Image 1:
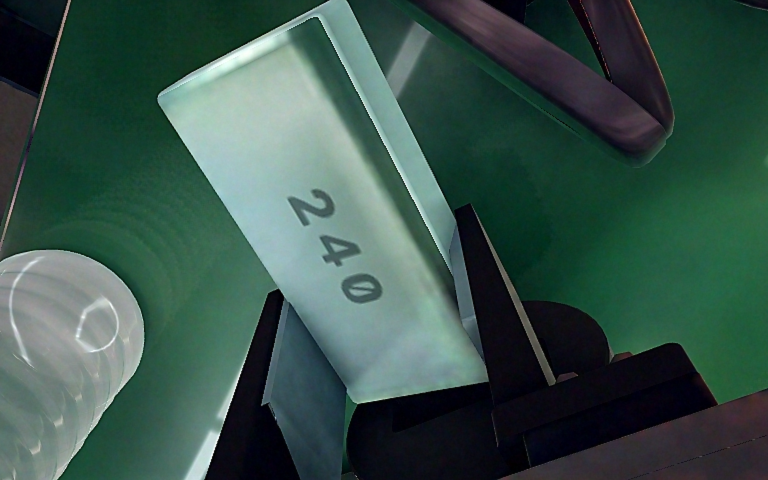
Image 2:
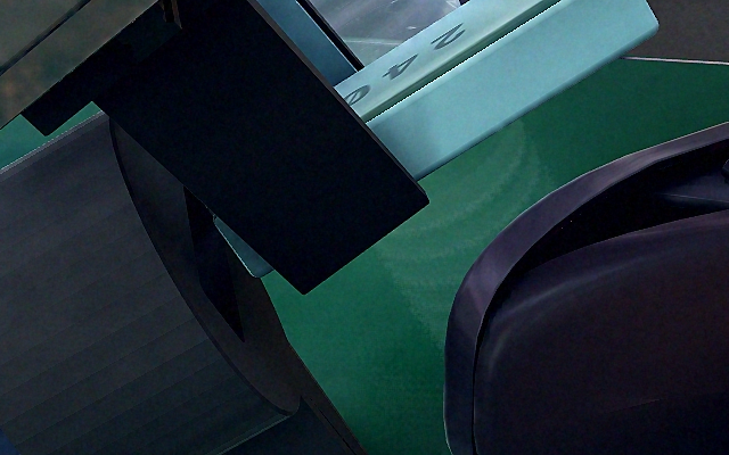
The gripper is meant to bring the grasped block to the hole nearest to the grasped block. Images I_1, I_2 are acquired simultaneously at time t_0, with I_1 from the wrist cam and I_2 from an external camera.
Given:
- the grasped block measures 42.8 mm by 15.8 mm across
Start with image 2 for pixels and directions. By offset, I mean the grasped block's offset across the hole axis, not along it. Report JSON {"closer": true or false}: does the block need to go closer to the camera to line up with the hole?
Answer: {"closer": true}
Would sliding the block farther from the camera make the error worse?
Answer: Yes
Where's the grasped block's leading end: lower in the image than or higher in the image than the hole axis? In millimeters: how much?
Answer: Higher, 4.4 mm
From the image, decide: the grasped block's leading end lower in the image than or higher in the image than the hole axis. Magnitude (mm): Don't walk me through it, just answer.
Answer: Higher, 4.4 mm
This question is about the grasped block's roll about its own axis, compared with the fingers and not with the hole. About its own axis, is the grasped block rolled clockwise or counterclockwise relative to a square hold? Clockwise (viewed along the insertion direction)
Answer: Clockwise
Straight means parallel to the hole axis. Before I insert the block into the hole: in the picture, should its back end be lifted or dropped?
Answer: Dropped
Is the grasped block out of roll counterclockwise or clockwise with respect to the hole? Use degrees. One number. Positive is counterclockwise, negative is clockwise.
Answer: -15.7
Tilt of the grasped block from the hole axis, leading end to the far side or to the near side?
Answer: Far side
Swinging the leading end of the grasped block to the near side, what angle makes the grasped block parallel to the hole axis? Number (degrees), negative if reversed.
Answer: +2.8
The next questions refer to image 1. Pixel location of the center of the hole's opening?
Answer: (468,384)
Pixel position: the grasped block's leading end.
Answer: (433,373)
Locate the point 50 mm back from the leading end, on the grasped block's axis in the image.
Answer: (339,209)
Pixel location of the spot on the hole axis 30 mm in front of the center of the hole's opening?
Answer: (416,290)
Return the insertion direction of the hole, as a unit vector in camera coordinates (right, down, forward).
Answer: [0.46, 0.83, 0.32]
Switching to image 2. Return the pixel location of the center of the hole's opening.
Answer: (211,255)
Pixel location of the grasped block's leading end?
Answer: (237,215)
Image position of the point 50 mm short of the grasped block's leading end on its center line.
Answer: (445,85)
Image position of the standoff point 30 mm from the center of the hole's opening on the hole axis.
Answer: (340,183)
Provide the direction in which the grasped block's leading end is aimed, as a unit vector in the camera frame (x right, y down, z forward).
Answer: [-0.84, 0.52, 0.15]
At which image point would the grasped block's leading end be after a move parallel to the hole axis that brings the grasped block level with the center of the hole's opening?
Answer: (205,234)
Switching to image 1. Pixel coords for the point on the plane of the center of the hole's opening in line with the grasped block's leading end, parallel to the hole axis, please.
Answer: (446,396)
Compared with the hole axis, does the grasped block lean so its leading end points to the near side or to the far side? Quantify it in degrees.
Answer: Far side, 3.7°
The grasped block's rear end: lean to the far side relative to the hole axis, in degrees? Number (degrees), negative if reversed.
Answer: -3.7
